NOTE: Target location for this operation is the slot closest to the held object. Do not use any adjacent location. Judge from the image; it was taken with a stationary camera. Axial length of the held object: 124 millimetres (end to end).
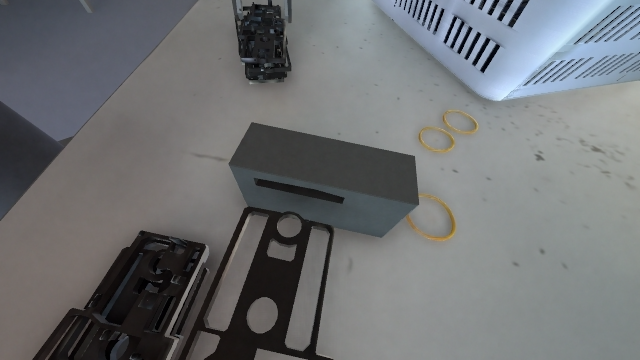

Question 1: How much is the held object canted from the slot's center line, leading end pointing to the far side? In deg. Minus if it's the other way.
0

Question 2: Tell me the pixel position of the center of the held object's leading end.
[291, 212]

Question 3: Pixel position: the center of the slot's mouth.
[298, 190]

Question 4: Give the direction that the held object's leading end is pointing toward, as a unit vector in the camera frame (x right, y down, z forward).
[0.19, -0.81, 0.55]

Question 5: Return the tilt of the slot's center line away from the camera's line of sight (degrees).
61

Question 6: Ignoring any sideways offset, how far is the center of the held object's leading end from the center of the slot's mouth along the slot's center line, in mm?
11.6 mm

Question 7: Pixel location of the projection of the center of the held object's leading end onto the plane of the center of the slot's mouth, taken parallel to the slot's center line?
[298, 190]

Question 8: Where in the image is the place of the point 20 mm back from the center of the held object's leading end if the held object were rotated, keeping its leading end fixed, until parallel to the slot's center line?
[277, 261]
